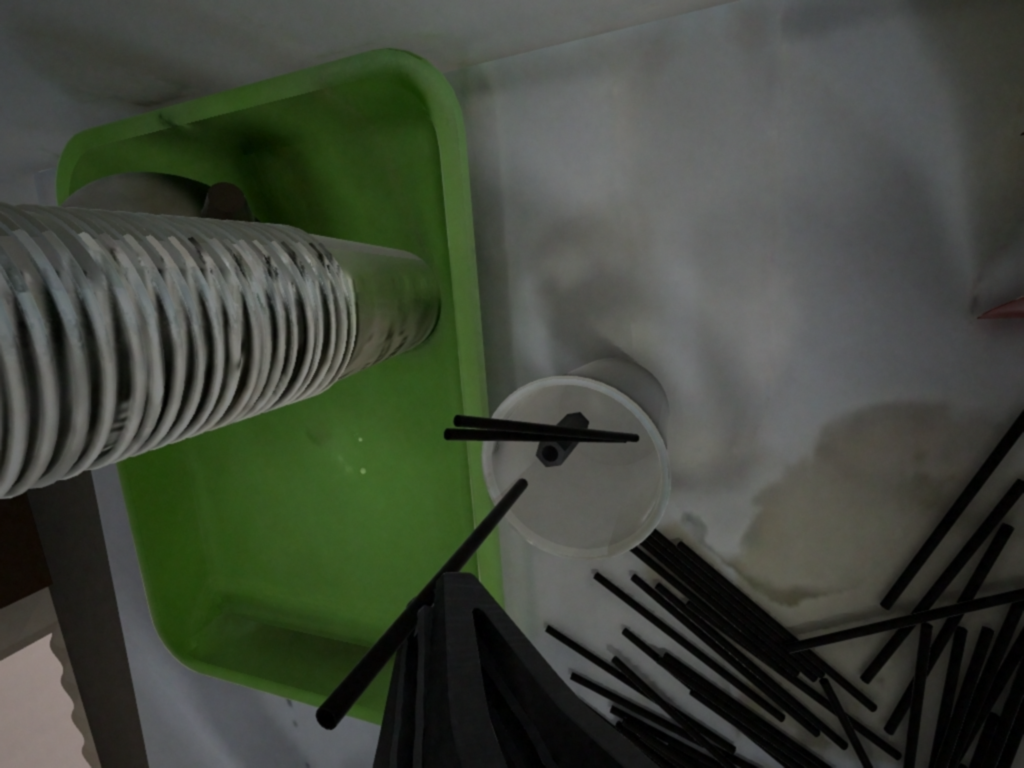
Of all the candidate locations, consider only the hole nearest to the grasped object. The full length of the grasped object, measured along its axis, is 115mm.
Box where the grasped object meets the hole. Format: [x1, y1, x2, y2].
[470, 400, 600, 530]
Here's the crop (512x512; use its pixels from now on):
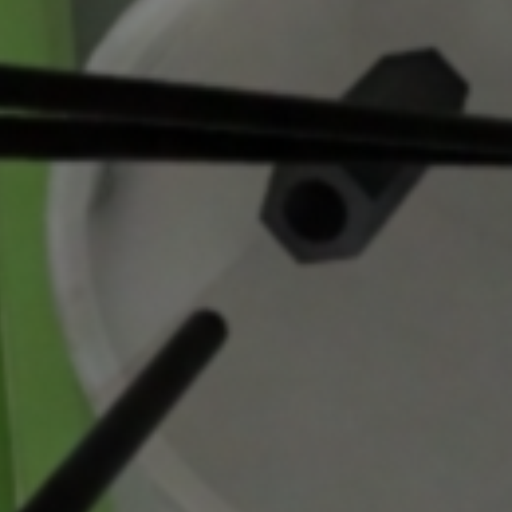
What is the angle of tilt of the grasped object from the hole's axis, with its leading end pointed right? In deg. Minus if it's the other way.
-3
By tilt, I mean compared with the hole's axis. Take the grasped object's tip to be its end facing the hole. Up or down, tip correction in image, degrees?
Up 2°
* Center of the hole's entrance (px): (315, 211)
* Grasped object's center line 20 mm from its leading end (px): (139, 409)
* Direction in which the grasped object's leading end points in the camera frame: [0.31, -0.17, 0.94]
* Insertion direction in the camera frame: [0.36, -0.20, 0.91]
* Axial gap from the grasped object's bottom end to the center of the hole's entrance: 35 mm
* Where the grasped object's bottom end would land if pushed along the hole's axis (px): (314, 210)
